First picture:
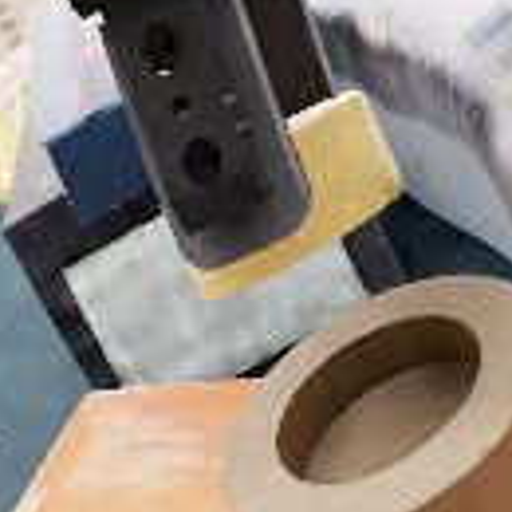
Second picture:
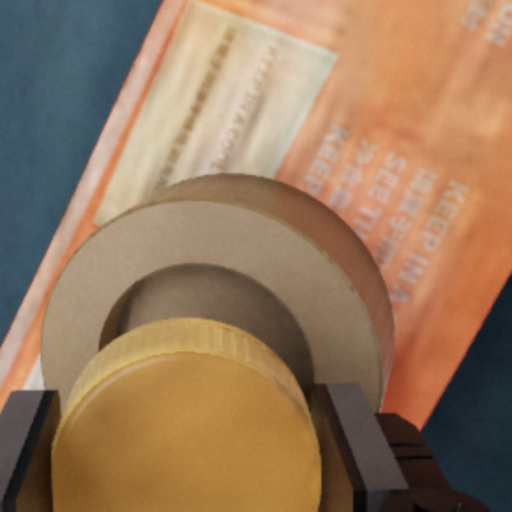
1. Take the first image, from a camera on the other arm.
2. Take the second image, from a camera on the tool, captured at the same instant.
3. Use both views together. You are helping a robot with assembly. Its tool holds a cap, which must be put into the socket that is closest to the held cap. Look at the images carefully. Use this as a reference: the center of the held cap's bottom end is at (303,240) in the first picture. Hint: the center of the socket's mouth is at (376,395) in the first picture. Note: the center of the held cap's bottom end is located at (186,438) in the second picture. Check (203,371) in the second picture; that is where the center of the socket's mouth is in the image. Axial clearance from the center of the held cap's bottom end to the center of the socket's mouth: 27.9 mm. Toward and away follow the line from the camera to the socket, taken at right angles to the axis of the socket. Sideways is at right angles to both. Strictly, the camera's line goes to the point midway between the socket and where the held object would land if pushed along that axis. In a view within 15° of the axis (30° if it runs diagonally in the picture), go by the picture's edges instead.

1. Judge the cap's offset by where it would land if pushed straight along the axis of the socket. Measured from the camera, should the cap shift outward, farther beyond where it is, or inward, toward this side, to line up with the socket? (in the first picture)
Inward
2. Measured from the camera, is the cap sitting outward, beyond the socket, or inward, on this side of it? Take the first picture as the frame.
Outward
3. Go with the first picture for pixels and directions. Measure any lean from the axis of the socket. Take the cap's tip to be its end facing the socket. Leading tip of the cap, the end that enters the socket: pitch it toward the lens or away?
Away
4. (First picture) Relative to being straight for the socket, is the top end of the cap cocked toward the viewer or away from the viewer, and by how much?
Away from the viewer, 16°
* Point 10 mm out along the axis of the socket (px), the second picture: (188,391)
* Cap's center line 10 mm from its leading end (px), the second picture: (186,463)
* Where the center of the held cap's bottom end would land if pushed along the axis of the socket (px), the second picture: (229,375)
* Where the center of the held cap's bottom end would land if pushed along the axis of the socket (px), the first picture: (377,378)
